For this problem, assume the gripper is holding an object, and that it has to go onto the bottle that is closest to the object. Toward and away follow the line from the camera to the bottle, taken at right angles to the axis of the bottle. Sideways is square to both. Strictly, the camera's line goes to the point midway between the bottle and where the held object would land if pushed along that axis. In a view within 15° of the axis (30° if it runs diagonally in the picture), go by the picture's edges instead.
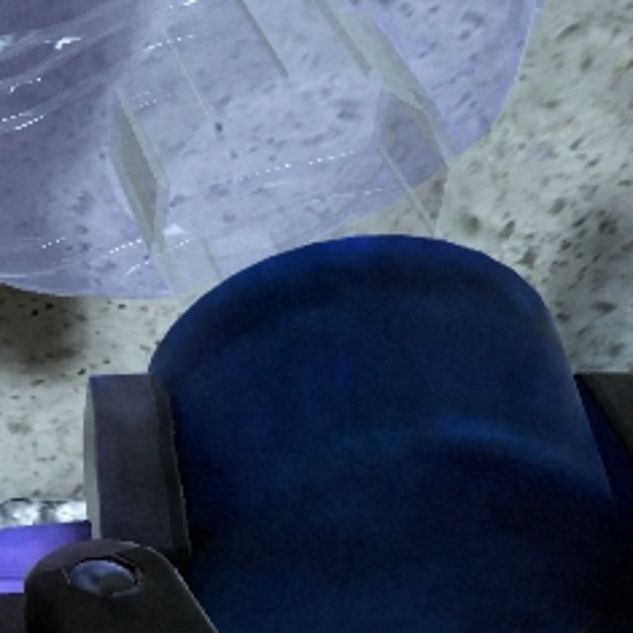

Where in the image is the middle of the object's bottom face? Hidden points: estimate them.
(345, 381)
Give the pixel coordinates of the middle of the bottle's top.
(305, 213)
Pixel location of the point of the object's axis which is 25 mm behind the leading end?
(388, 584)
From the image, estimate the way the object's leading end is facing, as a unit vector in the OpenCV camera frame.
[-0.04, -0.78, 0.63]
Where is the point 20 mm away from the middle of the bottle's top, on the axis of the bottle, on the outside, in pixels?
(362, 314)
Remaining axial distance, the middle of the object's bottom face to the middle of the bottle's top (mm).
29 mm
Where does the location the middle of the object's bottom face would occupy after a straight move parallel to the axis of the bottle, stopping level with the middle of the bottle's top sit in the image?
(265, 229)
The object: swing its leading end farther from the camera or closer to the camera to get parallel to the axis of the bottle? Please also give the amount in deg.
farther, 6 degrees
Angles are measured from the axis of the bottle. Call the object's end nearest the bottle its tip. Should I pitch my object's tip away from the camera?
Yes.
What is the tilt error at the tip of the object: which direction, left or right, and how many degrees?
Right, 12°
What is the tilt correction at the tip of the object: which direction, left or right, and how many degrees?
Left, 12°
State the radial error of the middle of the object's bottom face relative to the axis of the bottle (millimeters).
5 mm
